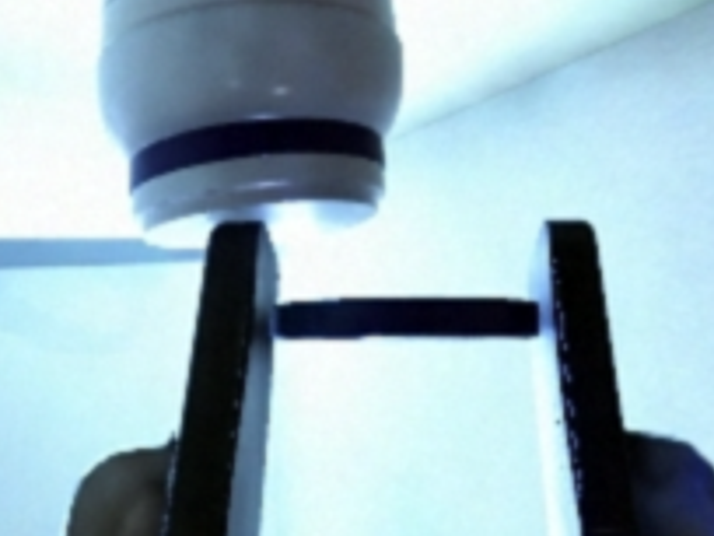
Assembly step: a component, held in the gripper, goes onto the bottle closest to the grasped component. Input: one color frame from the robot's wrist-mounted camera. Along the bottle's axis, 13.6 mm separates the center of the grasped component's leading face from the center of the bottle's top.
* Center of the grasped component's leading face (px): [409, 304]
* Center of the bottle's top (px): [263, 228]
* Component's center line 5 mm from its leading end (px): [408, 341]
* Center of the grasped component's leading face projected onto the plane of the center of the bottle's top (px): [397, 209]
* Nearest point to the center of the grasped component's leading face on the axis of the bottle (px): [269, 324]
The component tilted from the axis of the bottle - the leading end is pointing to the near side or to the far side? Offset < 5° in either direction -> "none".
none
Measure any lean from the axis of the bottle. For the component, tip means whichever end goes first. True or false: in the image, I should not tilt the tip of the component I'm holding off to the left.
False
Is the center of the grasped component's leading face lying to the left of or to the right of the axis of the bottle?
Right
